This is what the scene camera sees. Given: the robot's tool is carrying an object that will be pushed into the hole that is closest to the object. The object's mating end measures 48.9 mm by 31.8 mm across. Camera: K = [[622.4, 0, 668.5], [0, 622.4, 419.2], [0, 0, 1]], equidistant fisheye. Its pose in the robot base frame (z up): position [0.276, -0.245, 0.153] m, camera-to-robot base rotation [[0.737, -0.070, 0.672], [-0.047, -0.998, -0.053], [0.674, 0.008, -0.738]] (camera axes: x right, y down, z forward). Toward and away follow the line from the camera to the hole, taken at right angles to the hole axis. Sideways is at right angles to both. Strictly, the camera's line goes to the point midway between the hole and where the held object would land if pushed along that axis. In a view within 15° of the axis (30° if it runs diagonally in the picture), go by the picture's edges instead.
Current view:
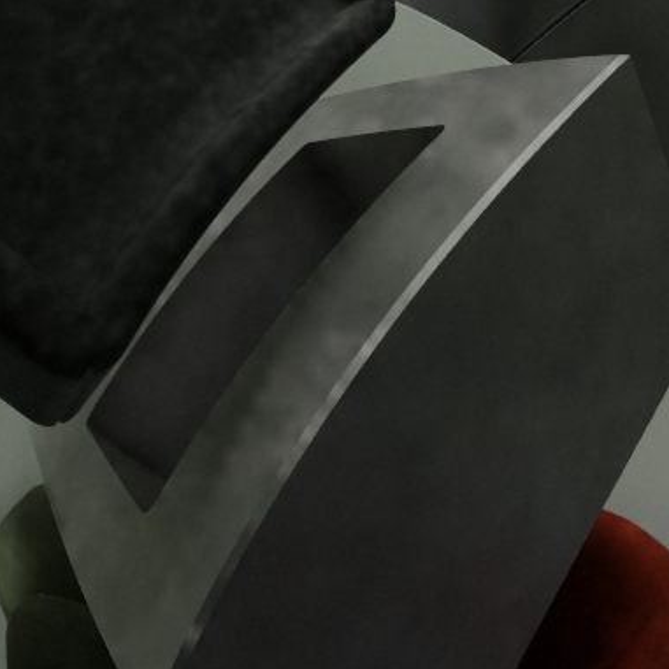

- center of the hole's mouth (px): (232, 279)
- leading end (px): (211, 214)
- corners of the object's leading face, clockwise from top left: (269, 138), (408, 15), (107, 388), (69, 430)
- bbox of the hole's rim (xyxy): [84, 124, 449, 522]
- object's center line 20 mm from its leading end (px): (77, 86)
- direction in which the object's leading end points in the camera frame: [0.47, 0.52, 0.72]
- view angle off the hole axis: 70°
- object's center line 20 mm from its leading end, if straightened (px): (90, 64)
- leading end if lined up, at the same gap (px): (178, 221)
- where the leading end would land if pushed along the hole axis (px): (270, 279)

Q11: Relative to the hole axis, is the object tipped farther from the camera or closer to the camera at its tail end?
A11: farther

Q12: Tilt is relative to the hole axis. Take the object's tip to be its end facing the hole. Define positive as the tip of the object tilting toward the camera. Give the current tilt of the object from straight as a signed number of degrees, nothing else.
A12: 12

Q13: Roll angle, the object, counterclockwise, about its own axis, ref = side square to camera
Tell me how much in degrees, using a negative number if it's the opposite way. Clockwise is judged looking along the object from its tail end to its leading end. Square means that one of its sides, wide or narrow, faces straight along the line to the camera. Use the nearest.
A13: 28

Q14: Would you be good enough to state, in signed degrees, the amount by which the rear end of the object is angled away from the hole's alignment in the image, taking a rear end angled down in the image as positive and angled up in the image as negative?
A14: +6°

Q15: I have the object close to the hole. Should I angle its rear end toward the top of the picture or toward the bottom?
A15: Top

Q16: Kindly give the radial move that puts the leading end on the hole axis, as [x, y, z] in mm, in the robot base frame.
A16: [-3.8, 1.8, -8.7]

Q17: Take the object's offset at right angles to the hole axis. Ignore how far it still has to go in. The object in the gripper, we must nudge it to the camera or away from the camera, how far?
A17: Away from the camera, 9.2 mm.

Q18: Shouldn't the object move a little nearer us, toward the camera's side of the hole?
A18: No

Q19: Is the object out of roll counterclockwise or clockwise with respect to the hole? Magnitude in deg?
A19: counterclockwise, 16°
